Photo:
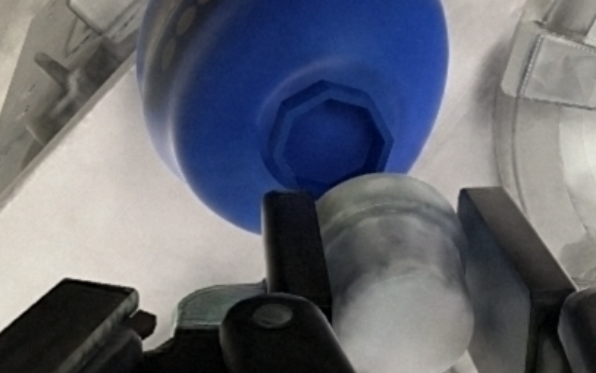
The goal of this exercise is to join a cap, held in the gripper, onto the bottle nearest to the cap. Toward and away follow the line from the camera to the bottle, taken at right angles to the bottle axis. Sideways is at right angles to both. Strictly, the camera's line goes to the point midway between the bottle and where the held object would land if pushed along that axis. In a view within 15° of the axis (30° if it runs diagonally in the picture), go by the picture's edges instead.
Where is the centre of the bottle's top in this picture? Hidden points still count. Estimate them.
[333, 149]
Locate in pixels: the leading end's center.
[378, 242]
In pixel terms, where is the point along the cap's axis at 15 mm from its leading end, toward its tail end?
[394, 296]
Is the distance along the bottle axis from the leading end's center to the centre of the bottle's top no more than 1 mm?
no
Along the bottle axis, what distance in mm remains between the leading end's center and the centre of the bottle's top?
14.4 mm
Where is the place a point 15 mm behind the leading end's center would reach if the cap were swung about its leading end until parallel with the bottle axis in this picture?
[401, 282]
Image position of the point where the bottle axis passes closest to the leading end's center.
[351, 177]
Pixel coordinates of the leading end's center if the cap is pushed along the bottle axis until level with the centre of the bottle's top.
[359, 209]
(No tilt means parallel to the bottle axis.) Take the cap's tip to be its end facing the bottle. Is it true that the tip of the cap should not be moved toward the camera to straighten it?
Yes
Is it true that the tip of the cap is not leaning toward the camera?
No
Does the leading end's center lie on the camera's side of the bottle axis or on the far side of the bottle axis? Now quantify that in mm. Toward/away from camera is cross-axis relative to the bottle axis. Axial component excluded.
11.4 mm to the far side
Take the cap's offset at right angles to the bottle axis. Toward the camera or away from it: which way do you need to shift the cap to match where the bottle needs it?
Toward
